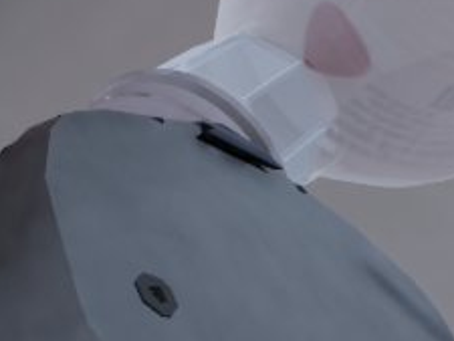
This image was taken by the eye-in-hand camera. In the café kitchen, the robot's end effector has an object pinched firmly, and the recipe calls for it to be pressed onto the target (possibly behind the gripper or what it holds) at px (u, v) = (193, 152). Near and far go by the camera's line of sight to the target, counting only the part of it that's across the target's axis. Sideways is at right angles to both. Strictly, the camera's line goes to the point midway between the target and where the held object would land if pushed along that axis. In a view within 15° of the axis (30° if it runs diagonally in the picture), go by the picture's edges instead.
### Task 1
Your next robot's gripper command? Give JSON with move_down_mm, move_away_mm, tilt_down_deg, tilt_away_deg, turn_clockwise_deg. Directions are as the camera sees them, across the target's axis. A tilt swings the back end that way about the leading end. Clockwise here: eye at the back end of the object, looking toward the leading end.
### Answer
{"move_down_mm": -1.9, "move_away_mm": -1.5, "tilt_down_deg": -8, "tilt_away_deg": 1, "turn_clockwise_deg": 0}
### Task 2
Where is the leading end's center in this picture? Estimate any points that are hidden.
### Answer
[181, 176]
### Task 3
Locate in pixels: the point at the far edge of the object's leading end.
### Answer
[114, 223]
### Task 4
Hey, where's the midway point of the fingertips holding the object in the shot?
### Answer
[124, 173]
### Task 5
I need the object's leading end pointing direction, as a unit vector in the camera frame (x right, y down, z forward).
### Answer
[0.45, -0.30, 0.84]
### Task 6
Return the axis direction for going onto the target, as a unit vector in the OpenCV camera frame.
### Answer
[0.54, -0.21, 0.82]
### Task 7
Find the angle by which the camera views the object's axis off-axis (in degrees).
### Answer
43 deg
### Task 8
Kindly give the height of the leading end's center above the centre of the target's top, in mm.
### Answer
3 mm
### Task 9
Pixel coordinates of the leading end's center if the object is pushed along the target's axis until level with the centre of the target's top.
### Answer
[193, 167]
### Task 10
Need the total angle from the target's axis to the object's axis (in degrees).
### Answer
8 deg
